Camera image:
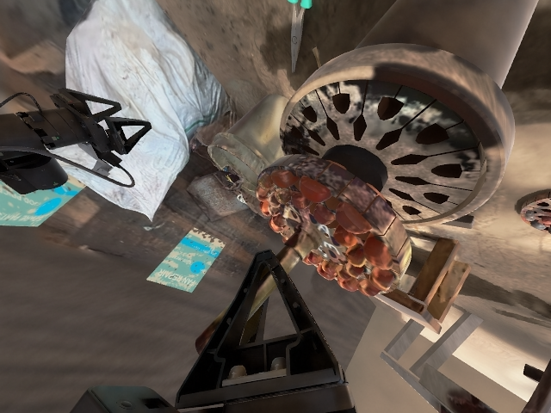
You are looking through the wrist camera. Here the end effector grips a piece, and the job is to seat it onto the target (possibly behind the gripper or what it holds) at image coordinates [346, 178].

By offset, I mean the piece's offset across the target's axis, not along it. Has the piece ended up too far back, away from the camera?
Yes

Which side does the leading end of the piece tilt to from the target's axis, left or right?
right

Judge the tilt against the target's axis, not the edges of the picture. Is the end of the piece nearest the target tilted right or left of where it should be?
right

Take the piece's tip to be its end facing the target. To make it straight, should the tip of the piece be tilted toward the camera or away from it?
The tip should be tilted 10° toward the camera.

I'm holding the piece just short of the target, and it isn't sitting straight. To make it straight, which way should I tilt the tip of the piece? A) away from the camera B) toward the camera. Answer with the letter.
B
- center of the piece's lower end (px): (324, 217)
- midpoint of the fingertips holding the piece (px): (267, 260)
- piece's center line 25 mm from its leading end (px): (307, 235)
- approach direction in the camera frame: [0.58, -0.77, 0.24]
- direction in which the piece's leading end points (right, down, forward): [0.69, -0.62, 0.36]
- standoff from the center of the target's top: 39.4 mm
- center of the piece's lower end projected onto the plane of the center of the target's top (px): (345, 185)
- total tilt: 13°
